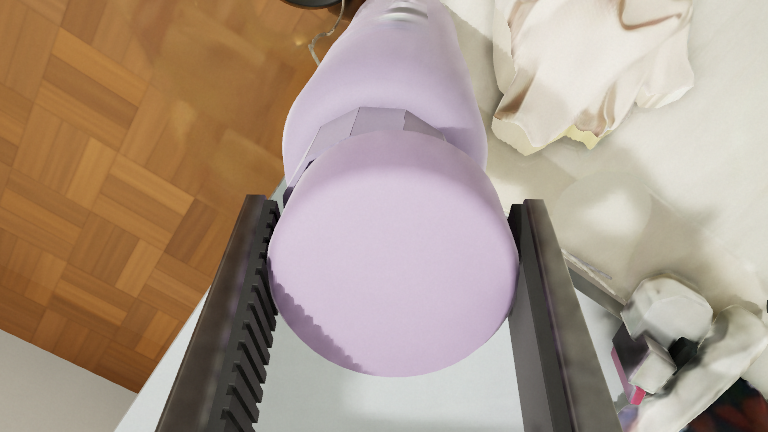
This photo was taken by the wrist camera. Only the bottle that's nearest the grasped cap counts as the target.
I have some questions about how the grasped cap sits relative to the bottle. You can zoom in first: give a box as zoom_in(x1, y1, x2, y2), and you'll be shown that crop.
zoom_in(160, 0, 560, 400)
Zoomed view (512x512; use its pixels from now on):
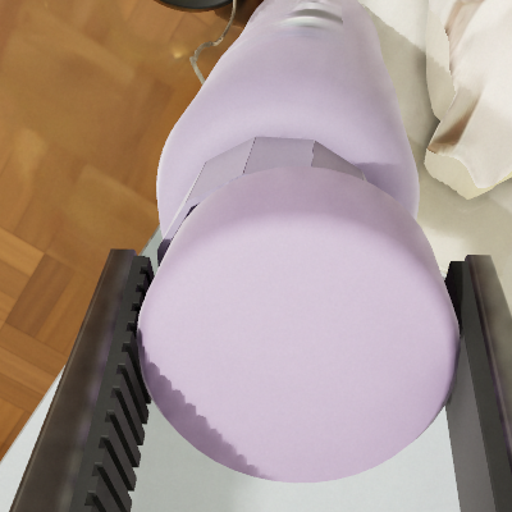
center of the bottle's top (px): (273, 285)
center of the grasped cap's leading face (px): (300, 295)
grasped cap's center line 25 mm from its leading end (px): (296, 367)
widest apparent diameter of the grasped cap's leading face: 273 px
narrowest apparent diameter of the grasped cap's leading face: 237 px
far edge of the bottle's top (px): (262, 377)
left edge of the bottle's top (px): (155, 270)
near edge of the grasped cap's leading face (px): (318, 164)
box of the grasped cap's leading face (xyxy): [165, 163, 437, 402]
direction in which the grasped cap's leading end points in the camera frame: [0.05, -0.47, 0.88]
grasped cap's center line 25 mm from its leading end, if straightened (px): (293, 371)
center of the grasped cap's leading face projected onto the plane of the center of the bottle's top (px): (300, 287)

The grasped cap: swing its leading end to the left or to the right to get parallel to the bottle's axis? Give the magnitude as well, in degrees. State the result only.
right, 1°

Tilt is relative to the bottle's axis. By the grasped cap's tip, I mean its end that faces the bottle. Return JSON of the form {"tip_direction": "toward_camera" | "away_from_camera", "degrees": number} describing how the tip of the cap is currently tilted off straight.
{"tip_direction": "away_from_camera", "degrees": 2}

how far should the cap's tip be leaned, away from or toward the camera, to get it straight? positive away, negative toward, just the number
-2°

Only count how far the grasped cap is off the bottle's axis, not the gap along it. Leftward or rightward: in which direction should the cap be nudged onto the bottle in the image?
Leftward

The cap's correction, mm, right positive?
-5.8 mm
